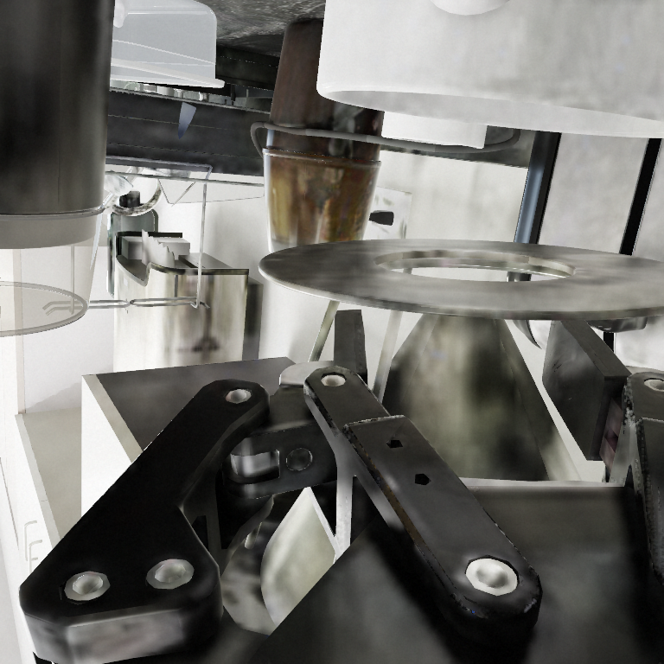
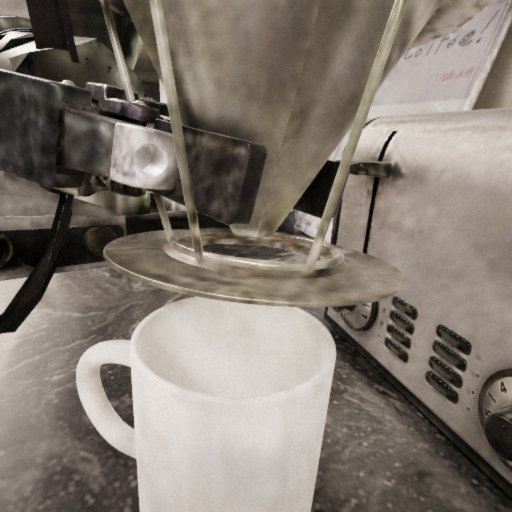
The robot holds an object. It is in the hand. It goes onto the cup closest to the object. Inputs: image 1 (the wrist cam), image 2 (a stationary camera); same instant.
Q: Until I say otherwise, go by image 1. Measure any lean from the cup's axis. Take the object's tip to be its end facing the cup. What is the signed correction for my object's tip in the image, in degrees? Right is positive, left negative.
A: 6°
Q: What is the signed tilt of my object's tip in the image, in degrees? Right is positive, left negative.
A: -6°
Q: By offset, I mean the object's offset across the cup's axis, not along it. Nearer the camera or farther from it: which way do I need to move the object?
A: Nearer the camera.
